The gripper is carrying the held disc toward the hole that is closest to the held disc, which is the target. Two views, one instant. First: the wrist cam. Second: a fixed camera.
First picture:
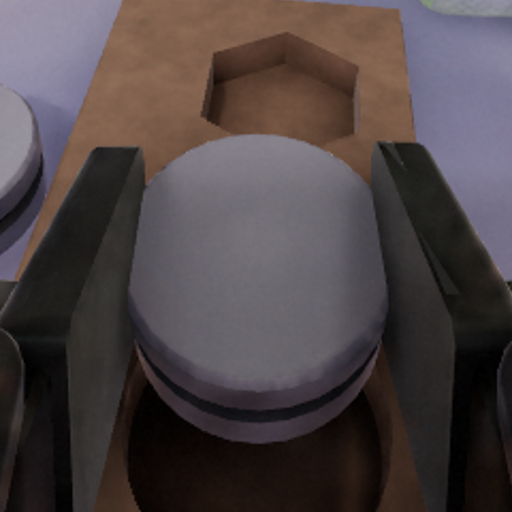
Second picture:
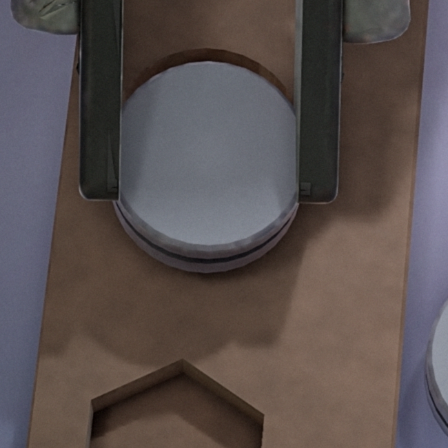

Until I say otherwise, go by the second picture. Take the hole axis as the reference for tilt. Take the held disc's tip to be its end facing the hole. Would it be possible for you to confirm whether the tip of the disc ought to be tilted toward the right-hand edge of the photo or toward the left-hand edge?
It ought to be tilted toward the right-hand edge.

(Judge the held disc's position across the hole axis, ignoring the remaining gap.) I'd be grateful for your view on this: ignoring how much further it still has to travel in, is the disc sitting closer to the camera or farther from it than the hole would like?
closer
